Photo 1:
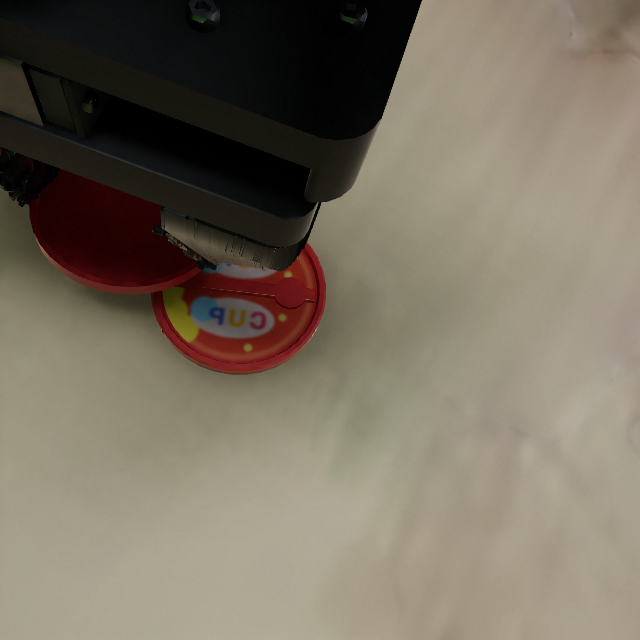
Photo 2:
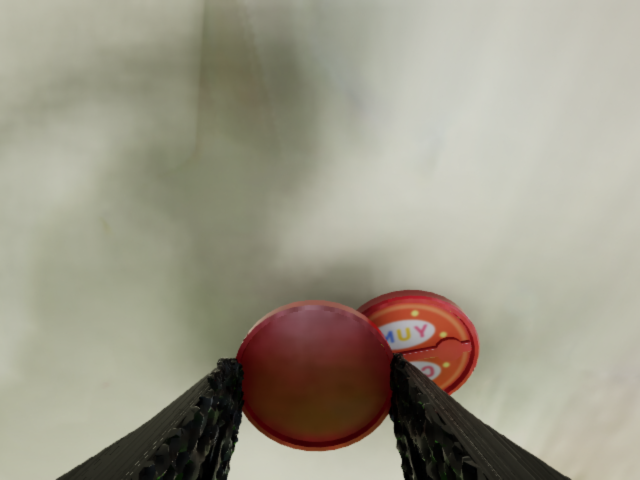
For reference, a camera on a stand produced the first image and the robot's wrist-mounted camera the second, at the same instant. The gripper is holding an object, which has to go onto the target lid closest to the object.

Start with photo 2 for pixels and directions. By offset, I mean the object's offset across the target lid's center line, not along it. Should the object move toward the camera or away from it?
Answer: away
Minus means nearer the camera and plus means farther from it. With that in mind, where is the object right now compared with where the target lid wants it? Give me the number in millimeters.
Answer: -9.0 mm
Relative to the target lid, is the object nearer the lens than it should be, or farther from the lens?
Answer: Nearer
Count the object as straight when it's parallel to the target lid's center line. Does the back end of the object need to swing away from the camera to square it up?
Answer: Yes
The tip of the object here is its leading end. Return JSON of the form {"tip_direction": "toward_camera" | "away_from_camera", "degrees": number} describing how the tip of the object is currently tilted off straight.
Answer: {"tip_direction": "away_from_camera", "degrees": 8.8}
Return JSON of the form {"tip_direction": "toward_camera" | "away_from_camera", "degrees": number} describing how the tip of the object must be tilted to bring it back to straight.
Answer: {"tip_direction": "toward_camera", "degrees": 8.8}
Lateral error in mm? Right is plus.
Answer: -31.3 mm
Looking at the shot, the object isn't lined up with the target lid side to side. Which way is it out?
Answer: Left
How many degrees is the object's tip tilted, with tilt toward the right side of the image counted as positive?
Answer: -2.1°
